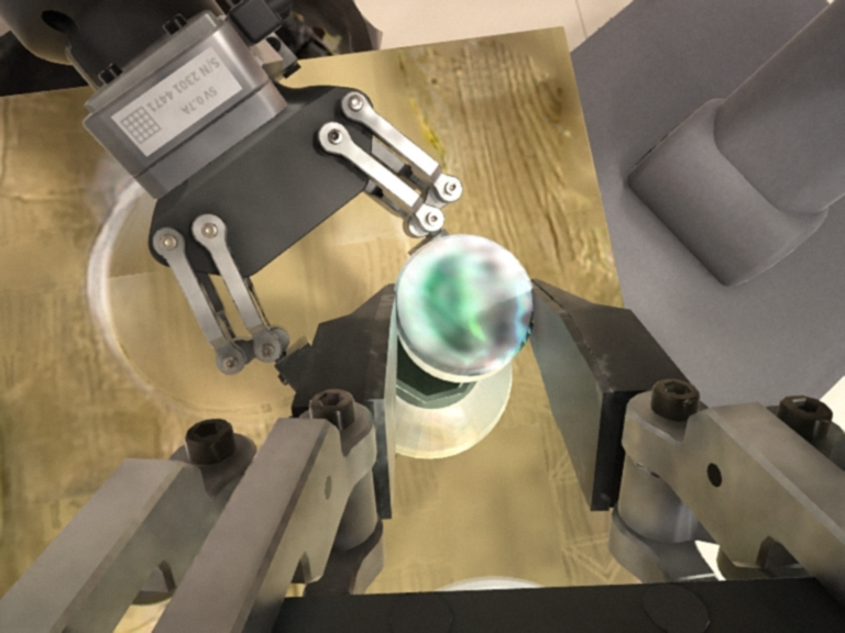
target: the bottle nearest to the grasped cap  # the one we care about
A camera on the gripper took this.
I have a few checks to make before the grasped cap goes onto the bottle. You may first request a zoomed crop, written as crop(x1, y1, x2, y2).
crop(280, 160, 560, 440)
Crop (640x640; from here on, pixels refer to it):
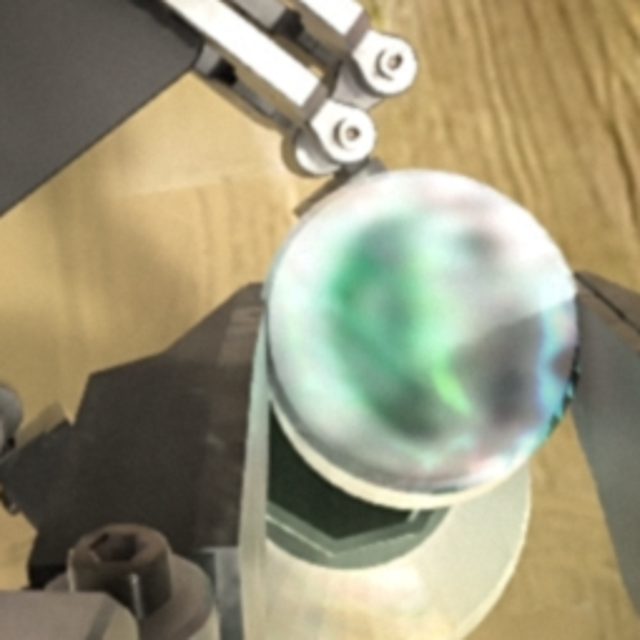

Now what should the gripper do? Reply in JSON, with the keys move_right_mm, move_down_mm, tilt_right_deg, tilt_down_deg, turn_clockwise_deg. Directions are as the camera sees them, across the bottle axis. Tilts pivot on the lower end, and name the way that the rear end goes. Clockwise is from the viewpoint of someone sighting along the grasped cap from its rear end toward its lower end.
{"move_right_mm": -6.0, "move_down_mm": 7.0, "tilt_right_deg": 1, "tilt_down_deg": 3, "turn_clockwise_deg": 0}
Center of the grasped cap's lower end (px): (412, 358)
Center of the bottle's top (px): (349, 436)
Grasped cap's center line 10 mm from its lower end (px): (419, 337)
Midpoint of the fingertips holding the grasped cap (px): (411, 308)
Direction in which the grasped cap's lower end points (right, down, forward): [0.00, 0.21, 0.98]

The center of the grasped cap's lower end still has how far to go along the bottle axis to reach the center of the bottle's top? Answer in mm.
Can't tell exactly from nearly end-on: about 0 to 13 mm. A look from the side would help.
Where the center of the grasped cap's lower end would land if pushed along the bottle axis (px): (404, 371)
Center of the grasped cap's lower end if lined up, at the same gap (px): (353, 427)
